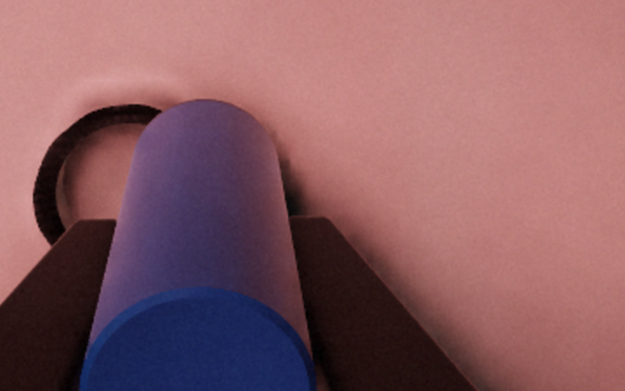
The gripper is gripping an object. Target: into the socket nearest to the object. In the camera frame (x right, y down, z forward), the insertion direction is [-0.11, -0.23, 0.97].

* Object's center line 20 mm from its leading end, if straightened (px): [208, 211]
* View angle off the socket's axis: 13°
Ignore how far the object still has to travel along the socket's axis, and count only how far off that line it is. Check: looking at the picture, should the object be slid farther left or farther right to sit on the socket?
Farther left
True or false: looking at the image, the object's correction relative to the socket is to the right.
False
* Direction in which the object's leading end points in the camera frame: [-0.08, -0.35, 0.93]
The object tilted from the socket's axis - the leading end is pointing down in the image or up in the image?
Up
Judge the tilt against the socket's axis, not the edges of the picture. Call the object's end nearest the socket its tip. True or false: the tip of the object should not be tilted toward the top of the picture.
True
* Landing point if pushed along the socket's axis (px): [204, 155]
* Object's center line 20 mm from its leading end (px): [203, 236]
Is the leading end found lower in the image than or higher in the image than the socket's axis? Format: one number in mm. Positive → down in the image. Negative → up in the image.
-4.7
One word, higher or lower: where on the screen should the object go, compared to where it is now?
lower
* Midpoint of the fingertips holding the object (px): [218, 242]
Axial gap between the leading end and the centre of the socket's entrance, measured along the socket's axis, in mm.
Unclear from nearly end-on: probably 0 to 11 mm. A side view would help.
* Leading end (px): [205, 168]
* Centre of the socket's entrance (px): [131, 197]
